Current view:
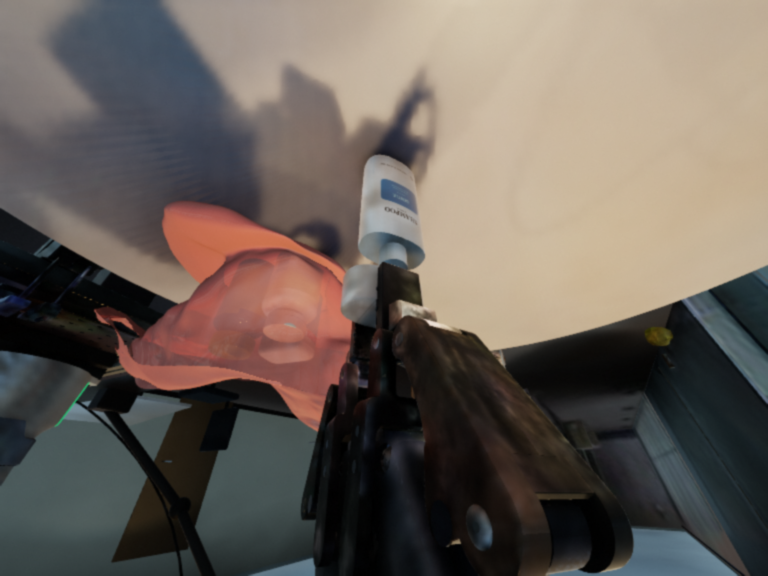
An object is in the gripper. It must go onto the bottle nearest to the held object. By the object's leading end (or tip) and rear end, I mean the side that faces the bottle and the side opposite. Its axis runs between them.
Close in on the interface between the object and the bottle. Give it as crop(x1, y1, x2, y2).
crop(310, 220, 440, 350)
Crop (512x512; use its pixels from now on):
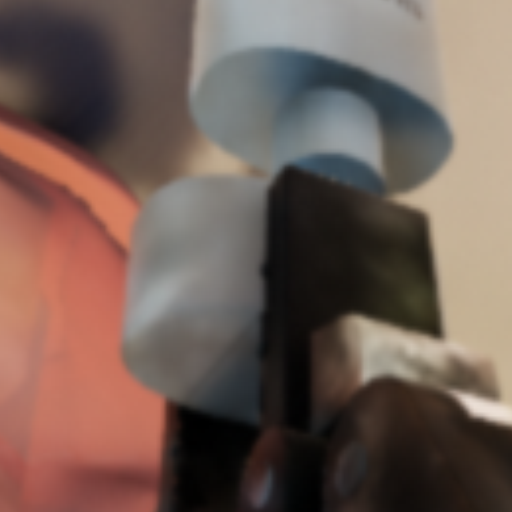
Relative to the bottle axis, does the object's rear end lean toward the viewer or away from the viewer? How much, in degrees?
0°
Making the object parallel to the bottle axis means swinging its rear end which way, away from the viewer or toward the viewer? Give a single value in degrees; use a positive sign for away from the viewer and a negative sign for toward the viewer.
0
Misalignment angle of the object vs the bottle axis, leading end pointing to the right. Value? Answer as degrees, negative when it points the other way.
0
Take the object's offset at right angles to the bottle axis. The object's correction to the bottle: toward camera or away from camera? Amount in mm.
Away from camera, 5.9 mm.
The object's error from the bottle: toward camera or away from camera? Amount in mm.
Toward camera, 5.9 mm.
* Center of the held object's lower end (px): (289, 256)
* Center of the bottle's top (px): (326, 193)
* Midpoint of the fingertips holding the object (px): (294, 269)
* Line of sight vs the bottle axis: 48°
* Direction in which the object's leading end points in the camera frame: [-0.02, -0.79, 0.61]
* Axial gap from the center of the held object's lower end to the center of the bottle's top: 17.1 mm
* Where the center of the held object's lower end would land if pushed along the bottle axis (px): (288, 168)
